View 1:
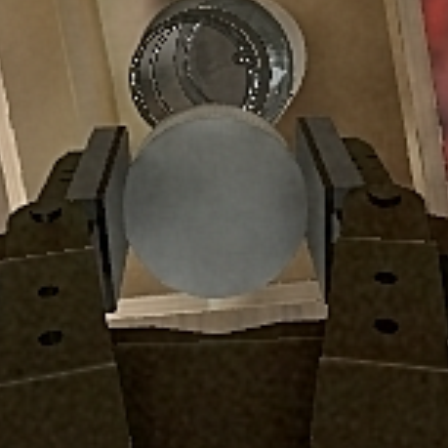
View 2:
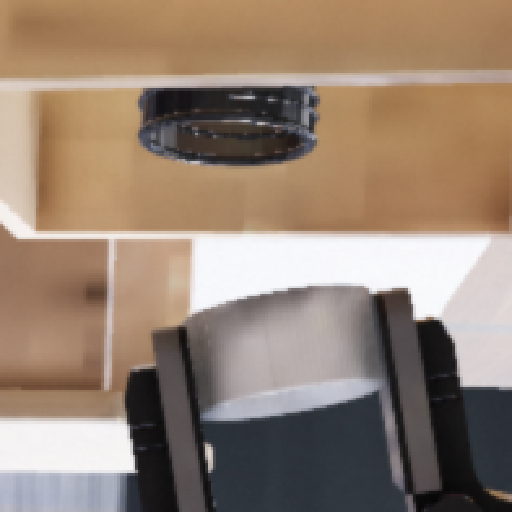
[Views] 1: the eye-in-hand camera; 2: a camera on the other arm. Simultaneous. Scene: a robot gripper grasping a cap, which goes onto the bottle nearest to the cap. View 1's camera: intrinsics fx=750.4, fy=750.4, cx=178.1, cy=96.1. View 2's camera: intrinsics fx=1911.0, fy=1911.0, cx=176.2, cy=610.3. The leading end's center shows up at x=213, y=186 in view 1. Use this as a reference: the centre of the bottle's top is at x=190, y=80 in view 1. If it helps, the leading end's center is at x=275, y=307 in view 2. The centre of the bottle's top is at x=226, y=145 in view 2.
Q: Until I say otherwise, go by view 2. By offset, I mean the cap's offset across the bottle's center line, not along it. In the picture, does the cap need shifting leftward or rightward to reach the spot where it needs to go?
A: It needs shifting leftward.

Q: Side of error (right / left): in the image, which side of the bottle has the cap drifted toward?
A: Right
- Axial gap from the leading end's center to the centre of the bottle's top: 25.5 mm
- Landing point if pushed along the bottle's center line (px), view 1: x=233, y=162

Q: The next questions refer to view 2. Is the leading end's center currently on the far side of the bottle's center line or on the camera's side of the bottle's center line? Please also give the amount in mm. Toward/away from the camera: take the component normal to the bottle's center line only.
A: Far side, 20.9 mm

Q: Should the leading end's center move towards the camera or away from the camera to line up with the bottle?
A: Towards

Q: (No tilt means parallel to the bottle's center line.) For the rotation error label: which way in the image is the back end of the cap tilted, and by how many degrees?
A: Right, 11°

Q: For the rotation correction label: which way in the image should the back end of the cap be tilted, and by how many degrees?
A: Left, 11°
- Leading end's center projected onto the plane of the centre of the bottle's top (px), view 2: x=279, y=175
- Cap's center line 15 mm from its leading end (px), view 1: x=214, y=204
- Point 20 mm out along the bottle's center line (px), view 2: x=223, y=254

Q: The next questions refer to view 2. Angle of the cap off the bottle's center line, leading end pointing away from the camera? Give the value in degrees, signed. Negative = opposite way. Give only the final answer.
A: -1
